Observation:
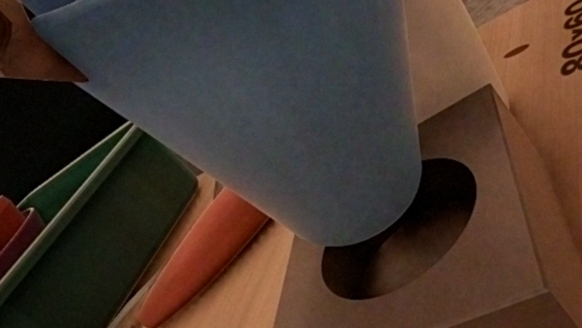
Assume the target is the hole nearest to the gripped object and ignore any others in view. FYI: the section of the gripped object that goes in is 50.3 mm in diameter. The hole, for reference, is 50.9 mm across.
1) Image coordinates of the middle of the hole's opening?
(392, 224)
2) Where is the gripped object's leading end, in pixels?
(353, 189)
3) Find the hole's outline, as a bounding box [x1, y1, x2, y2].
[321, 158, 476, 299]
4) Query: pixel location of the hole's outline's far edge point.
(364, 192)
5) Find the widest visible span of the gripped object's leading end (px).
143 px
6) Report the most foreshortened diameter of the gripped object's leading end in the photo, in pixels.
97 px
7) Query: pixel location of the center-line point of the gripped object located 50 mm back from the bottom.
(272, 58)
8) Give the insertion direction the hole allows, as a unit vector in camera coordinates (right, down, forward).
[0.64, 0.68, 0.35]
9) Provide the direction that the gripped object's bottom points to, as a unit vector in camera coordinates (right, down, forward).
[0.46, 0.64, 0.61]
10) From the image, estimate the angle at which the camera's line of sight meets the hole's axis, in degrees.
58.0°
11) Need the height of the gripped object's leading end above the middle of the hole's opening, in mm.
10 mm
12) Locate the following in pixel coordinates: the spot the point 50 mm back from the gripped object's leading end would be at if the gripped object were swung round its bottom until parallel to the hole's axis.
(238, 61)
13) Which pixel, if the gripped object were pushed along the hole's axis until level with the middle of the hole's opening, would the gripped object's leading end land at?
(373, 212)
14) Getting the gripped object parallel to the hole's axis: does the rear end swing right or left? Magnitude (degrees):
left, 7.6°
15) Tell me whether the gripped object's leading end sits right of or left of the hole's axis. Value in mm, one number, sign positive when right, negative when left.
-2
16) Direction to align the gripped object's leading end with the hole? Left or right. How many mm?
right, 2 mm
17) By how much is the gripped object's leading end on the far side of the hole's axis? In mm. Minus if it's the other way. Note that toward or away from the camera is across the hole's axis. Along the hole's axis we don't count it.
12
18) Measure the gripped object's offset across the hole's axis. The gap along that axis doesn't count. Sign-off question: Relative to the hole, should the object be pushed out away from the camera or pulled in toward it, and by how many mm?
In toward the camera, 12 mm
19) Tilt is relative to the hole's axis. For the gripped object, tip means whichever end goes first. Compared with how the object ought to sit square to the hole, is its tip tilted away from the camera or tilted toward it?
Away from the camera
